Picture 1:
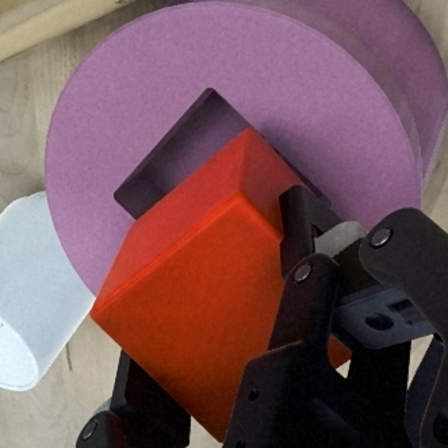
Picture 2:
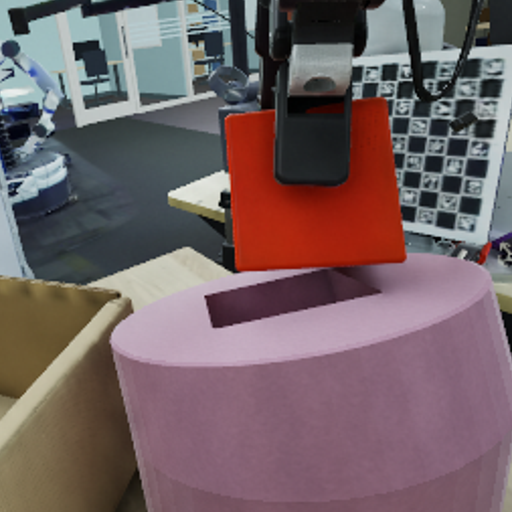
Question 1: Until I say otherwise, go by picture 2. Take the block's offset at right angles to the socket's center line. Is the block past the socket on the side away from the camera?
Yes
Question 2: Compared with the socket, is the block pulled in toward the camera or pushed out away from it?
Pushed out
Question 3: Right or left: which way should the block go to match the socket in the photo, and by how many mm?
Left, 13 mm
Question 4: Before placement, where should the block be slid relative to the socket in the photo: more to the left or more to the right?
It should be slid more to the left.
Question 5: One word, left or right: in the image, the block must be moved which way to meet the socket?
left
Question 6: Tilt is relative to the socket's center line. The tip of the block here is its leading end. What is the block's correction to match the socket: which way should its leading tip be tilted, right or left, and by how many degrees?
Right, 7.6 degrees
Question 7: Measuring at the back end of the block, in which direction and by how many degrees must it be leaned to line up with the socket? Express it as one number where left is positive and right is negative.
+7.6°
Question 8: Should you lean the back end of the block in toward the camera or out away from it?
toward
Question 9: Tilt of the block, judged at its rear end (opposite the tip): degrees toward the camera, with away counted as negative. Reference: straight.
-7.6°
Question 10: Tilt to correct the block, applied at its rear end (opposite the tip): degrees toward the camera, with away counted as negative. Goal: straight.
7.6°
